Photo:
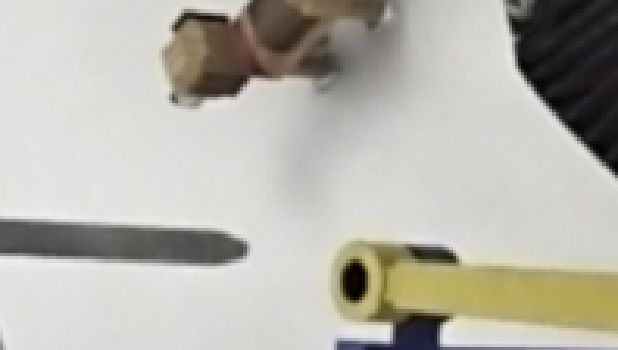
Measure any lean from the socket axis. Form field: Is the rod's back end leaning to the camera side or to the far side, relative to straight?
The back end leans 3.1° to the far side.
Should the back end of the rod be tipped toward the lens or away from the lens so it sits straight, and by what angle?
Toward the lens, 3.1°
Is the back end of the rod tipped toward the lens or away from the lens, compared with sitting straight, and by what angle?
Away from the lens, 3.1°
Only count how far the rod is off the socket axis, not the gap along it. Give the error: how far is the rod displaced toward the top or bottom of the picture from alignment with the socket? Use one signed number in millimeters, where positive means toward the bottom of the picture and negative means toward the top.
-4 mm
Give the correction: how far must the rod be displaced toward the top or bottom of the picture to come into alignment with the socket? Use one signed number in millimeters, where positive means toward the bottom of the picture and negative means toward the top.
+4 mm
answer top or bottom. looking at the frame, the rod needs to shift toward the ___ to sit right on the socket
bottom
